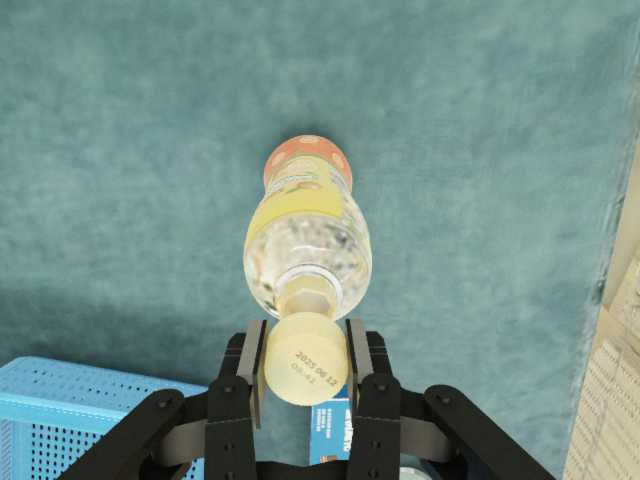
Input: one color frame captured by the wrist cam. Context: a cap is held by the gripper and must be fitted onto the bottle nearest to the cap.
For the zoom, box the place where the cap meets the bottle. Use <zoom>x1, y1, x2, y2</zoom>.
<zoom>250, 270, 390, 410</zoom>
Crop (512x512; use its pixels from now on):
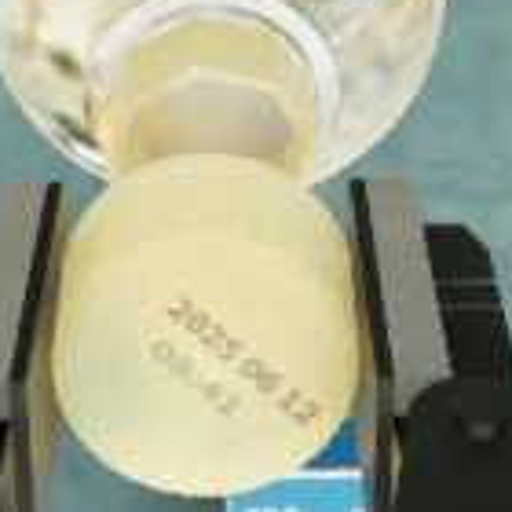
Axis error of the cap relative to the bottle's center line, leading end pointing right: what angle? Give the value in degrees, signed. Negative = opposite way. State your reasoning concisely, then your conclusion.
Leading end at (207, 282)
10 mm back along its center line: (206, 335)
If it were straight, that would be at (207, 342)
The difference has a component of 1.0 px left
At about 9.97 px/mm, that's 1.0 / 9.97 = 0.1 mm
Its rear end leans asin(0.1 / 10) = 1° that way, so its leading end points right
Answer: 1
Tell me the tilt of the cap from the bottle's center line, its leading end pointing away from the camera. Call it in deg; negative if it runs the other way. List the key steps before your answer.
Leading end at (207, 282)
10 mm back along its center line: (206, 335)
If it were straight, that would be at (207, 342)
The difference has a component of 6.5 px closer to the camera
At about 8.14 px/mm, that's 6.5 / 8.14 = 0.8 mm
Its rear end leans asin(0.8 / 10) = 5° that way, so its leading end points farther from the camera
Answer: 5
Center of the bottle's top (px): (212, 160)
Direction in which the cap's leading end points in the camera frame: [-0.01, -0.33, 0.94]
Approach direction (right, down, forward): [-0.02, -0.40, 0.92]
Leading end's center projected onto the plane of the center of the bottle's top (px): (207, 162)
